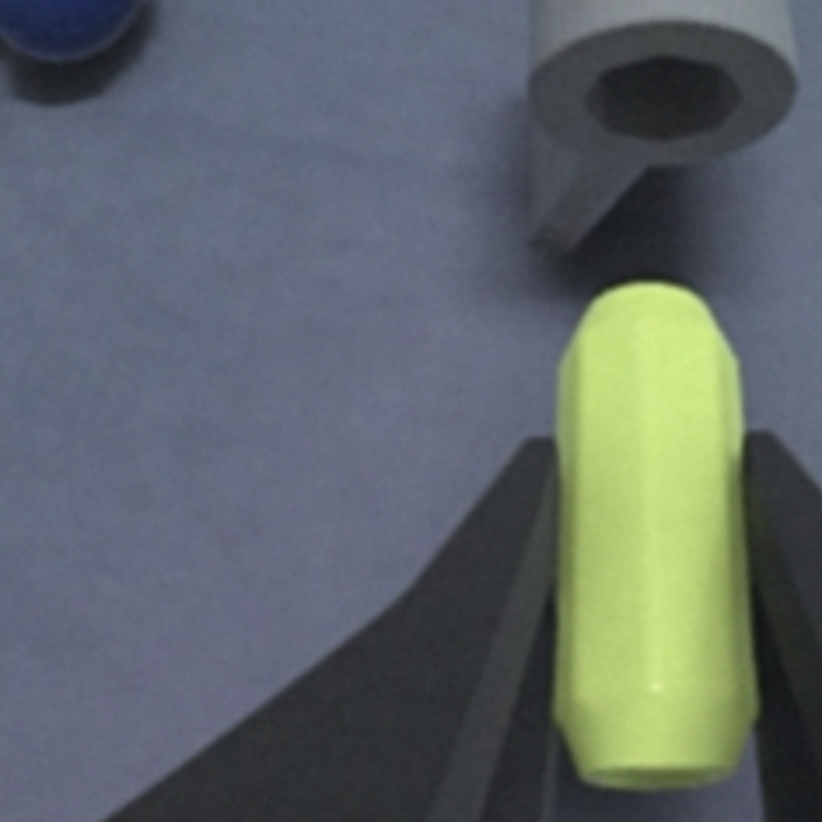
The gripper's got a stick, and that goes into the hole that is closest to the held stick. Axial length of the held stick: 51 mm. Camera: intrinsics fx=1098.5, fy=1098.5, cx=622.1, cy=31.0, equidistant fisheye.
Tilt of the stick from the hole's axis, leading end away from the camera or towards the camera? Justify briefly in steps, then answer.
If it were straight, the stick would be seen about 69° from end-on
It's seen about 57° from end-on
Its back end leans 69 - 57 = 12° towards the camera, so its leading end points away from the camera
=> Away

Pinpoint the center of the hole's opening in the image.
(663, 100)

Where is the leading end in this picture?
(646, 316)

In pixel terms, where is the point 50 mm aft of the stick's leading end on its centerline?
(657, 764)

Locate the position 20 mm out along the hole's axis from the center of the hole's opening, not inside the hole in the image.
(670, 246)

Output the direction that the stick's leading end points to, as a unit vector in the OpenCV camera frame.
[-0.01, -0.67, 0.74]

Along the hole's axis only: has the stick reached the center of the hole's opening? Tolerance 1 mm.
No

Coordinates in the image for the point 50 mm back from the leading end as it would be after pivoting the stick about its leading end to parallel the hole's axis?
(661, 771)

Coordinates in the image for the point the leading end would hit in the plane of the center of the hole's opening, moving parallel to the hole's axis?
(639, 101)

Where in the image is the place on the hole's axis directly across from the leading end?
(673, 315)
